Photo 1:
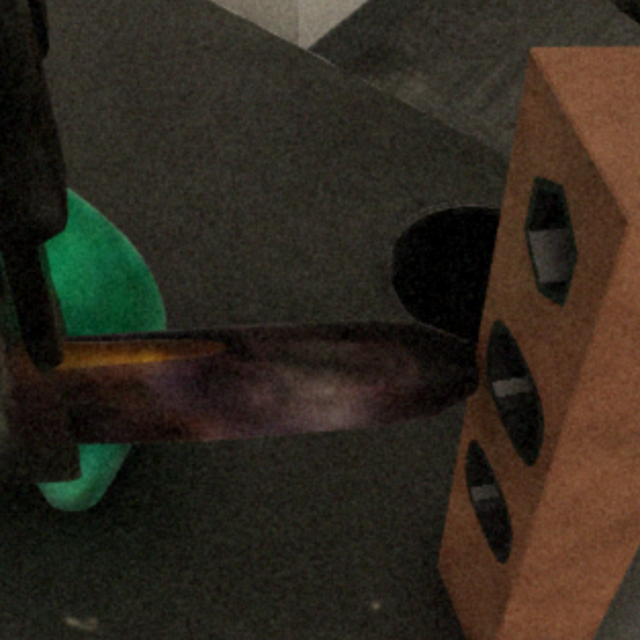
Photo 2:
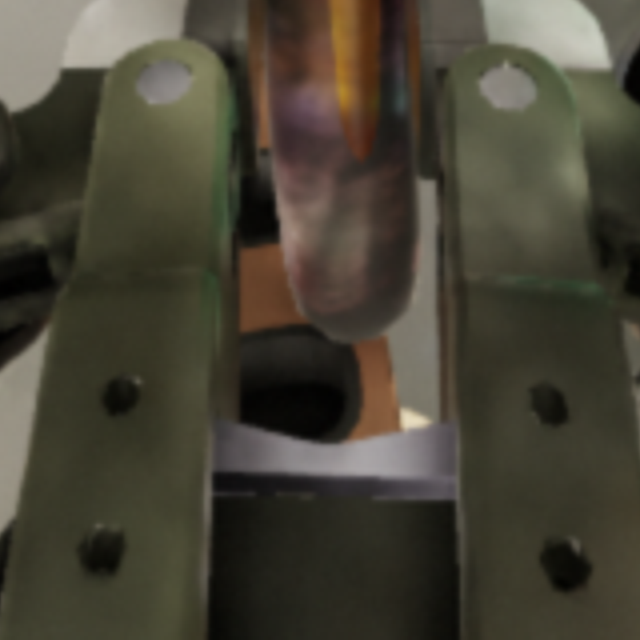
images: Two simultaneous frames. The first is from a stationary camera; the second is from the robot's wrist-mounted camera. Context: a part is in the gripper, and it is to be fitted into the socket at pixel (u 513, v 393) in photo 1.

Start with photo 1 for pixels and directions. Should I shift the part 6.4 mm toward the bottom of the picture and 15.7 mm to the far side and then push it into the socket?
No. That move goes the wrong way. Tilt the part's rear end 6 deg toward the bottom of the picture and 3 deg to the near side, pivoting on its leading end. Move the part 6.4 mm toward the bottom of the picture and 15.7 mm to the near side. Then slide it straight in.
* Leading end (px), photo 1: (471, 367)
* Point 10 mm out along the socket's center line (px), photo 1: (465, 401)
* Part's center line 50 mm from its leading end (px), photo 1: (218, 377)
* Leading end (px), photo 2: (356, 319)
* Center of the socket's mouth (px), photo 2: (272, 392)
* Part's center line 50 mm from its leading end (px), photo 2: (351, 105)
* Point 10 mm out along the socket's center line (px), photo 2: (262, 354)
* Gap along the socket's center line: 2.3 mm
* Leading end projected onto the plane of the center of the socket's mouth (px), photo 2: (357, 328)
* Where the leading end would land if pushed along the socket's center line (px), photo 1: (482, 365)
